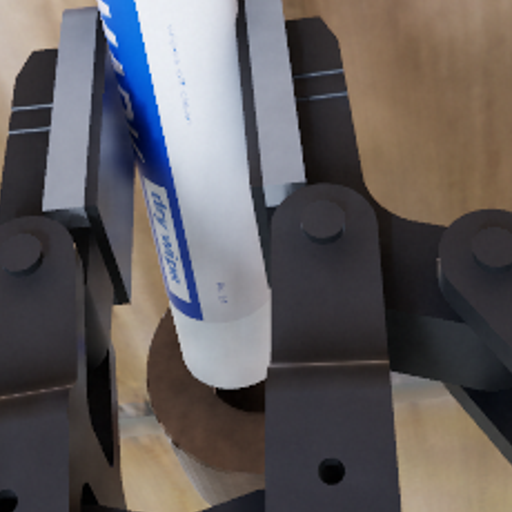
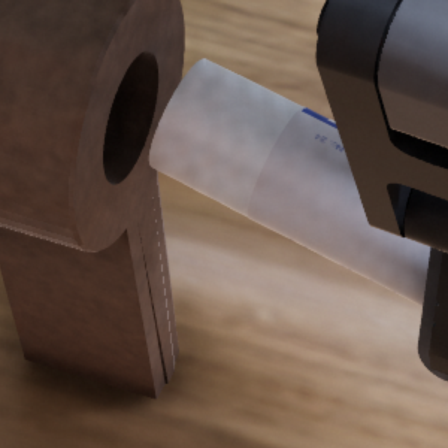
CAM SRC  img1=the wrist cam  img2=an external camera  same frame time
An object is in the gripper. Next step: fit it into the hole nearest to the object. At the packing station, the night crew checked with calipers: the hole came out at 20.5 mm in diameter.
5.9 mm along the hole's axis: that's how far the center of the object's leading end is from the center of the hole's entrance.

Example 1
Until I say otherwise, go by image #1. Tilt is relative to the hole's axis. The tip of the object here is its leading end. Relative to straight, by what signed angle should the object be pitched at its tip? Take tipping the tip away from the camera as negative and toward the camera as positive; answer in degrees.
-10°
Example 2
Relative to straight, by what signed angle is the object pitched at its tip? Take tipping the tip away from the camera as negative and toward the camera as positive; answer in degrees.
+10°
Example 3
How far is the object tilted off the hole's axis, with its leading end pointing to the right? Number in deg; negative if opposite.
-6
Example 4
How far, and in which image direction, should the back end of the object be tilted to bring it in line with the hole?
6° to the left
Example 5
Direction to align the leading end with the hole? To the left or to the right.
right
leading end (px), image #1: (234, 345)
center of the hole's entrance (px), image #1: (261, 356)
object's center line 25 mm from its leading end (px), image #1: (215, 243)
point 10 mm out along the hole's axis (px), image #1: (251, 328)
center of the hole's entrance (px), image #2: (131, 118)
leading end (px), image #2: (177, 112)
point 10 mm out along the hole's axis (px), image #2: (193, 136)
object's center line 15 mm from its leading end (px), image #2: (266, 157)
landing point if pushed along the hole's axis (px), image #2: (141, 102)
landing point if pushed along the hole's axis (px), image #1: (240, 361)
